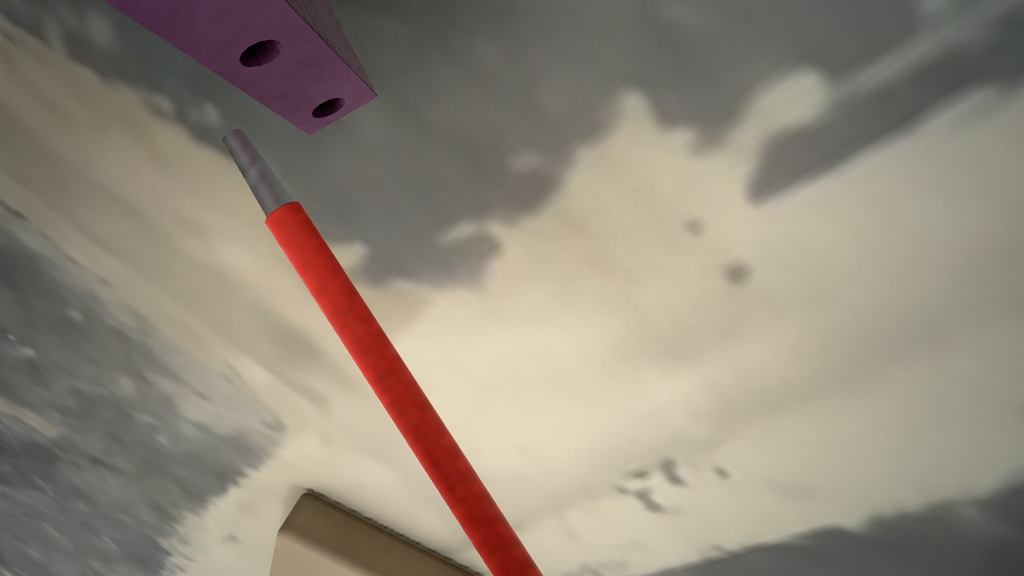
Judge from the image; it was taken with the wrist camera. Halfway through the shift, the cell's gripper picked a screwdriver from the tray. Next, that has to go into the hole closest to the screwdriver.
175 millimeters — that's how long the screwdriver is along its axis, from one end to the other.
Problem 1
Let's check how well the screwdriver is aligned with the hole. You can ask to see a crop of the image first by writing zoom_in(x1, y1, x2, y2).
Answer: zoom_in(50, 20, 400, 370)
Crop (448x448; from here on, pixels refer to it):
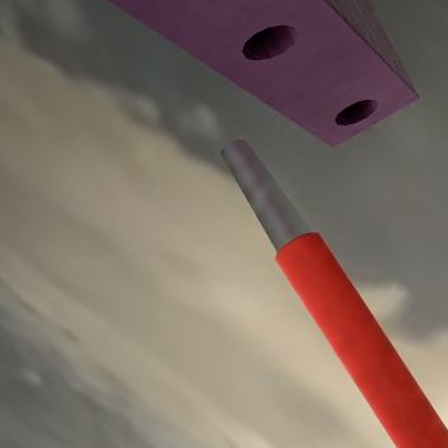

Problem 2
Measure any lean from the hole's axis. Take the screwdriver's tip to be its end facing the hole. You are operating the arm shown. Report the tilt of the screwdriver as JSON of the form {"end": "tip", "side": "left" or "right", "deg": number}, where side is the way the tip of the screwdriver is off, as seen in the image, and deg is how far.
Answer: {"end": "tip", "side": "left", "deg": 6}

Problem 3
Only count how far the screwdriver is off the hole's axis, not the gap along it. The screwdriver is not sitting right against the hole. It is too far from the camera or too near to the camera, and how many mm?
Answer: Too near to the camera, by 3.9 mm.

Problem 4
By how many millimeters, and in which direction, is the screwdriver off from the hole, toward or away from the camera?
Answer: 3.9 mm toward the camera

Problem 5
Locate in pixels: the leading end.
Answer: x=233, y=147

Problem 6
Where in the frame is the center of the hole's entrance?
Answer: x=270, y=43

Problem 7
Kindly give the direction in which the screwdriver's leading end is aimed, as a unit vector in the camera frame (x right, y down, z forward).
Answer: [-0.56, -0.83, 0.09]

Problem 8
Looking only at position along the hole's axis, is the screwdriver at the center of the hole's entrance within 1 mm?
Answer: No

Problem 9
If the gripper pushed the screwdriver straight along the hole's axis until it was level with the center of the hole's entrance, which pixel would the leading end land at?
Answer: x=188, y=59

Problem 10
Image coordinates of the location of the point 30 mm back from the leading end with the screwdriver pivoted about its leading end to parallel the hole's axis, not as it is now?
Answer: x=347, y=373

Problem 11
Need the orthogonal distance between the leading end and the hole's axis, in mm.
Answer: 10.3 mm

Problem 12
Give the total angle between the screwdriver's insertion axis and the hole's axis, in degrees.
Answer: 6 degrees
